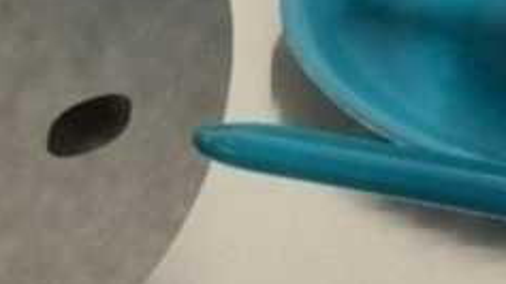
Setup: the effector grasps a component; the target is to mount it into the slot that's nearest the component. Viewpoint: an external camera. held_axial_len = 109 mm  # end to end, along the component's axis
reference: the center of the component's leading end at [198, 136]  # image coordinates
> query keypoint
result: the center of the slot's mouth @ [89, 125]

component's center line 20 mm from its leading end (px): [370, 167]
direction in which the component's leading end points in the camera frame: [-0.90, -0.16, 0.39]
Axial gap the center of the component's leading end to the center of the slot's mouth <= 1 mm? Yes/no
no
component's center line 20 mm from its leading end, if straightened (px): [348, 191]
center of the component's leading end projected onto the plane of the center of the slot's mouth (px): [88, 95]
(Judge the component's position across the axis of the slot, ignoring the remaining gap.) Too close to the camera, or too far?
Too close.
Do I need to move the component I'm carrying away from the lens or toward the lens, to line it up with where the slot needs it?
I need to move it away from the lens.
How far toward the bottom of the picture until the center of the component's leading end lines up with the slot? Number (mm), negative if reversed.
3
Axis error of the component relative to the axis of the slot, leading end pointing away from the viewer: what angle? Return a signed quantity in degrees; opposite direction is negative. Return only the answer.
-9
